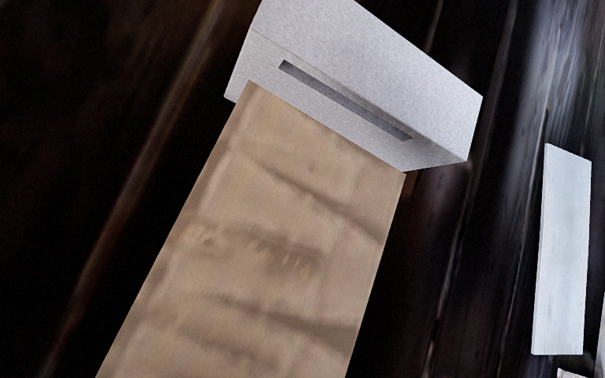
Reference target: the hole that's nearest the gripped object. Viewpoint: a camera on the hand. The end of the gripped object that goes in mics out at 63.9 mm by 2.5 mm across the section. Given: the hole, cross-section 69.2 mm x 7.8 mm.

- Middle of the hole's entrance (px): (350, 105)
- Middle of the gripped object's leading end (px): (333, 132)
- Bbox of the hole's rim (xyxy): [277, 59, 414, 141]
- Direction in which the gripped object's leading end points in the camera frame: [0.36, -0.89, 0.26]
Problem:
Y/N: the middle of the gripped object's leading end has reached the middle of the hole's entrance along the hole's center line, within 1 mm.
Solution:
No
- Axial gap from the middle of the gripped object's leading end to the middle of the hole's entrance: 26.2 mm
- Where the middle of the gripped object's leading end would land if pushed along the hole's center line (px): (357, 67)
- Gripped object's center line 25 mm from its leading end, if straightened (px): (308, 201)
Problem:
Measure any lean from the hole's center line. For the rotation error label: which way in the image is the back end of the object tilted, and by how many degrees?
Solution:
Left, 2°
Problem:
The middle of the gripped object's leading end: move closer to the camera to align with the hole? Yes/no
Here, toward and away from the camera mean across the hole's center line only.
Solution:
No
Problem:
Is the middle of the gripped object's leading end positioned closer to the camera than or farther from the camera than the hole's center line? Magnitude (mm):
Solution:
26.0 mm closer
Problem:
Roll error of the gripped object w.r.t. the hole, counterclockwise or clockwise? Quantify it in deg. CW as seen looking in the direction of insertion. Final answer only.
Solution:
1 deg counterclockwise
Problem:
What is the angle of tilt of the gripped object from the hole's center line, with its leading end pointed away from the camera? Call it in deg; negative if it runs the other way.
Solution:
+4
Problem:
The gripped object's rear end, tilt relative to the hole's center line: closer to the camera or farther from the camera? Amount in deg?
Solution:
4 deg closer
